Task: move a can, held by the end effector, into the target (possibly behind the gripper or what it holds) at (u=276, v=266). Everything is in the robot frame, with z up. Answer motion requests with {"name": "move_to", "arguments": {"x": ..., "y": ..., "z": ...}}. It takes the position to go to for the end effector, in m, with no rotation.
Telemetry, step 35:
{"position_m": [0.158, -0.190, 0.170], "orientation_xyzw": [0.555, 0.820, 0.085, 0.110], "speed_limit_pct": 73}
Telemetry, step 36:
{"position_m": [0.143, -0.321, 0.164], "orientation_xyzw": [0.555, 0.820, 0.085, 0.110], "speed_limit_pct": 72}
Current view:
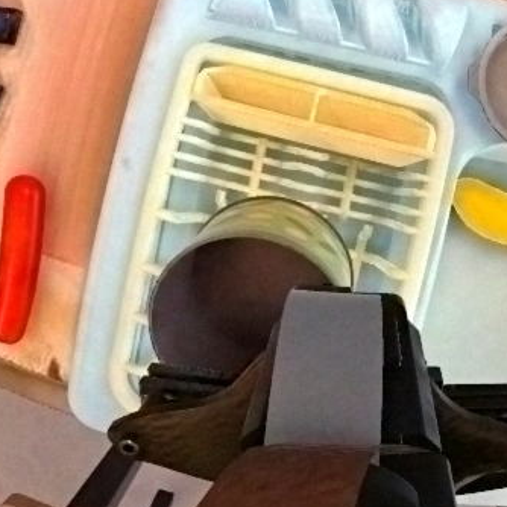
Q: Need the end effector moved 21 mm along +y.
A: {"name": "move_to", "arguments": {"x": 0.143, "y": -0.300, "z": 0.164}}
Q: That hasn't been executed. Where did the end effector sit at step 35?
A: [0.158, -0.190, 0.170]
